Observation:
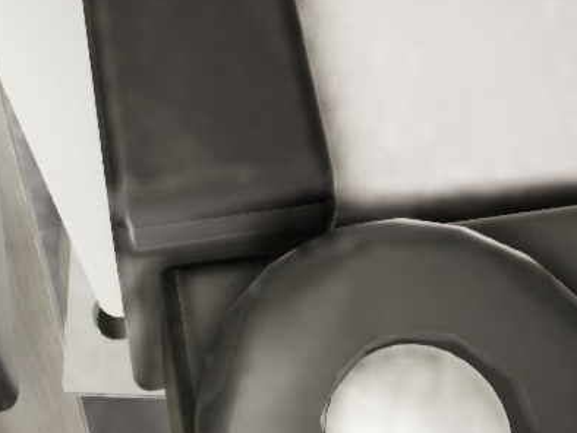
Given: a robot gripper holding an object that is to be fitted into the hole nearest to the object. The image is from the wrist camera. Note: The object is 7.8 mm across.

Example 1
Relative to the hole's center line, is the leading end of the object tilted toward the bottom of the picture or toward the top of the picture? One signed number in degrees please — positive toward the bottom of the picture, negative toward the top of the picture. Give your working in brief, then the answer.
Leading end at x=118, y=294
50 mm back along its center line: x=107, y=253
If it were straight, that would be at x=101, y=258
The difference has a component of 5.1 px toward the top of the picture
At about 7.29 px/mm, that's 5.1 / 7.29 = 0.7 mm
Its rear end leans asin(0.7 / 50) = 1° that way, so its leading end points toward the bottom of the picture
Final answer: 1
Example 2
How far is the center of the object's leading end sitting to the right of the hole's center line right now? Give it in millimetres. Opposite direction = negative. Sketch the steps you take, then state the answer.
Leading end at x=118, y=294, hole at x=117, y=313
Gap along the axis ≈ 16.2 mm
Pushed straight in, it lands at x=123, y=302
Its miss has a component of 5.4 px right
Scale that way ≈ 5.31 px/mm
Offset = 5.4 / 5.31 = 1.0 mm
Final answer: 1.0
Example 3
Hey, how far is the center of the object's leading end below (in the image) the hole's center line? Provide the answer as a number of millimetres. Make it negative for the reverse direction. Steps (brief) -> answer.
Leading end at x=118, y=294, hole at x=117, y=313
Gap along the axis ≈ 16.2 mm
Pushed straight in, it lands at x=123, y=302
Its miss has a component of 11.2 px toward the top of the picture
Scale that way ≈ 5.42 px/mm
Offset = 11.2 / 5.42 = 2.1 mm
Final answer: -2.1
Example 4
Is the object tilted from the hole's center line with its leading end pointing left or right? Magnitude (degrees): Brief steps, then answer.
Leading end at x=118, y=294
50 mm back along its center line: x=107, y=253
If it were straight, that would be at x=101, y=258
The difference has a component of 6.5 px right
At about 7.23 px/mm, that's 6.5 / 7.23 = 0.9 mm
Its rear end leans asin(0.9 / 50) = 1° that way, so its leading end points left
Final answer: Left, 1°
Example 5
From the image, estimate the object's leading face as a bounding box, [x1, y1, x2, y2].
[96, 271, 141, 316]
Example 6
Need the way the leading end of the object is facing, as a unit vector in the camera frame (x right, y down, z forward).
[0.00, 0.31, 0.95]
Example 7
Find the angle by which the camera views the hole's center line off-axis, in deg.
5°
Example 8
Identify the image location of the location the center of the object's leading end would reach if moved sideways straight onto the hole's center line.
x=113, y=306
